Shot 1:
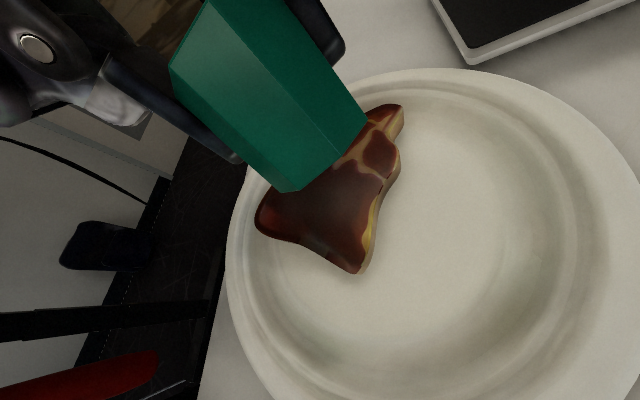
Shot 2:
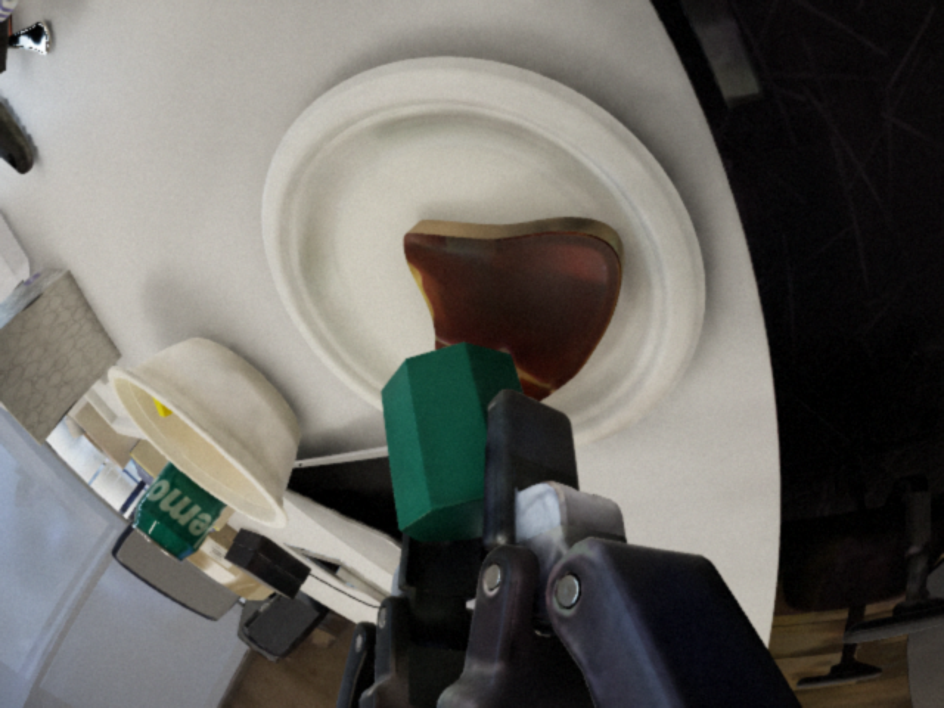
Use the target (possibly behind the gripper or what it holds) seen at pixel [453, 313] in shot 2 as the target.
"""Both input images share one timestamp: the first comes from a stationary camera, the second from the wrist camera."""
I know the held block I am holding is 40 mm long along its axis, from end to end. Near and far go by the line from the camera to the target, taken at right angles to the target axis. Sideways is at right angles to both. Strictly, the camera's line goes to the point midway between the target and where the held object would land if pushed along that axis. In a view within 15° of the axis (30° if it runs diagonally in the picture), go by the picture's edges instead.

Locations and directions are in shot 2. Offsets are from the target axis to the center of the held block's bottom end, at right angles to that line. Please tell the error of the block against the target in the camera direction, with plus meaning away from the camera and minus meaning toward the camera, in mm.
+3 mm

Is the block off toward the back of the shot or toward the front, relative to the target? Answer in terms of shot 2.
Toward the back

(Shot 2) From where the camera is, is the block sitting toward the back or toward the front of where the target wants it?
back

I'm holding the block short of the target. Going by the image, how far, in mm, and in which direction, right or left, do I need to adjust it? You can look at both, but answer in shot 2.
10 mm, left

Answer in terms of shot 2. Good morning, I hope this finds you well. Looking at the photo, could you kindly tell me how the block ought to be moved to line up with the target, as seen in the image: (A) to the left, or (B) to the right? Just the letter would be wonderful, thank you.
A

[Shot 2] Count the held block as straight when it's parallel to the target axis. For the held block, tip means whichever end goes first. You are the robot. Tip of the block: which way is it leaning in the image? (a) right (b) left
b

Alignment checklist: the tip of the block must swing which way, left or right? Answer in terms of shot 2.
right
